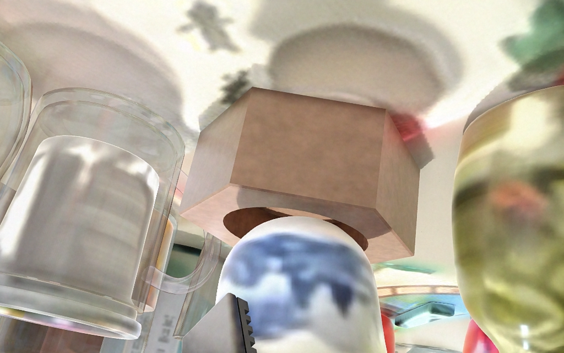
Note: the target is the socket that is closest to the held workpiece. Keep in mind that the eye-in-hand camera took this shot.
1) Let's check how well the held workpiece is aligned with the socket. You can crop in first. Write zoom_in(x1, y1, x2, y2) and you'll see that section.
zoom_in(180, 53, 480, 353)
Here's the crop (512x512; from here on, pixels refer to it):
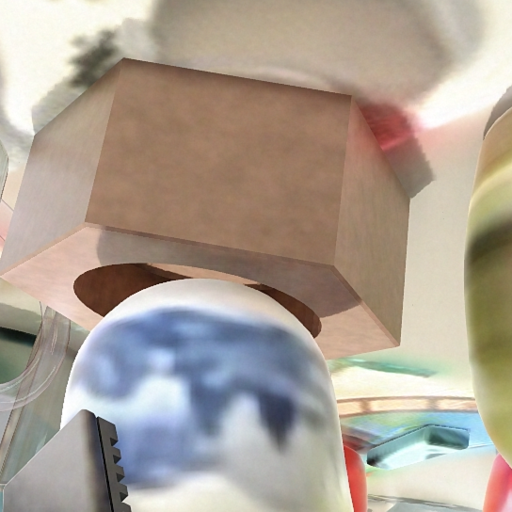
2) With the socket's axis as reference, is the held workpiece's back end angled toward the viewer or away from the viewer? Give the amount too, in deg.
Toward, 17 degrees
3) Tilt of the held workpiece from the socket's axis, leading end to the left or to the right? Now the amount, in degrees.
Left, 8 degrees
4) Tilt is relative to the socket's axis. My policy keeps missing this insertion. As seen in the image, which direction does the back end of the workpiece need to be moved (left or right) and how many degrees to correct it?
Left, 8 degrees
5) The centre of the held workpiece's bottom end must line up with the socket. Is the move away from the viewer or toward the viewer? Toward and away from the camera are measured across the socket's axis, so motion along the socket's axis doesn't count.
Away
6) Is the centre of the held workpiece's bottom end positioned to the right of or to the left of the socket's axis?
Right
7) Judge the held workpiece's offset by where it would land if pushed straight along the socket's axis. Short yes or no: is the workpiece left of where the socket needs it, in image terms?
No
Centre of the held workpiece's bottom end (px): (199, 327)
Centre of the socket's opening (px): (195, 311)
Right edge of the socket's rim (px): (319, 333)
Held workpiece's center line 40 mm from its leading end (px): (200, 496)
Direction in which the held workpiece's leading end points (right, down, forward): [0.02, -0.76, 0.65]
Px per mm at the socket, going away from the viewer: 1.2
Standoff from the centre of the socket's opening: 8.1 mm
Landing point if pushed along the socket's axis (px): (205, 294)
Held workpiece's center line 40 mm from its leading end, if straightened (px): (169, 507)
